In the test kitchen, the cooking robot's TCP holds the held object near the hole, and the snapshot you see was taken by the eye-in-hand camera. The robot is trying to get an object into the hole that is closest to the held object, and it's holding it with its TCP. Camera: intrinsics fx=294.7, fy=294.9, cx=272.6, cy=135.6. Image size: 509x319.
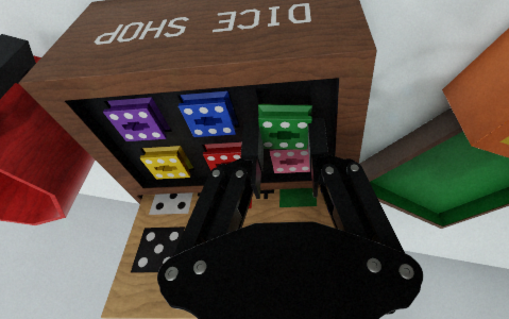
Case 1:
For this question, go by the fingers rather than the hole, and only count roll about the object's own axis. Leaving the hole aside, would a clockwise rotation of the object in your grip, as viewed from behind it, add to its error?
Yes

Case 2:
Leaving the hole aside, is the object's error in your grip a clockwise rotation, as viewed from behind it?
Yes

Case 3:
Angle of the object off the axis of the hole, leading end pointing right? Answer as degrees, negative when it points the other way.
0

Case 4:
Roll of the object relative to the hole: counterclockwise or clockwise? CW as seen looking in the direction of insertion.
Clockwise

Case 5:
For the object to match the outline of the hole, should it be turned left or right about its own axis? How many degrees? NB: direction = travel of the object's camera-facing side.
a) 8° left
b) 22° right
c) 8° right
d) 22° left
a

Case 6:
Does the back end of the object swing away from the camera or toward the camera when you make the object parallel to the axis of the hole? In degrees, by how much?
4° toward

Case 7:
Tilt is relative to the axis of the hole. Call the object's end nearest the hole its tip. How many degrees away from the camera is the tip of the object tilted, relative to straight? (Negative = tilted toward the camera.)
-4°

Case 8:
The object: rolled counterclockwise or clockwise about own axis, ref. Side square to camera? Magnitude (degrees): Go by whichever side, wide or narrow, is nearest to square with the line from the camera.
2° clockwise

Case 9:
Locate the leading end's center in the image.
[284, 118]

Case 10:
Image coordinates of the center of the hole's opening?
[285, 106]

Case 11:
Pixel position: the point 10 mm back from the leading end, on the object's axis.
[284, 133]

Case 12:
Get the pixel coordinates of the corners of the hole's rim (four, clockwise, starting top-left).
[255, 88], [310, 84], [312, 122], [263, 125]

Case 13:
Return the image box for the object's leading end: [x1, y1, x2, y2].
[260, 101, 310, 133]

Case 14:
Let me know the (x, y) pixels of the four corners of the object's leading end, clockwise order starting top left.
[260, 101], [310, 102], [305, 133], [261, 132]

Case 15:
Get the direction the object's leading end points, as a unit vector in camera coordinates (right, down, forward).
[0.02, -0.80, 0.60]

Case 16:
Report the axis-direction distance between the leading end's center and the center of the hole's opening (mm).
9

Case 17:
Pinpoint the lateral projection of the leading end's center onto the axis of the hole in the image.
[285, 118]

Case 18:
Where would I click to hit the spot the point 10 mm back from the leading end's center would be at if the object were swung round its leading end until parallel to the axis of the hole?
[284, 133]

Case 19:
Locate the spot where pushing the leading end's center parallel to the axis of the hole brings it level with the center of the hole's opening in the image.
[284, 106]
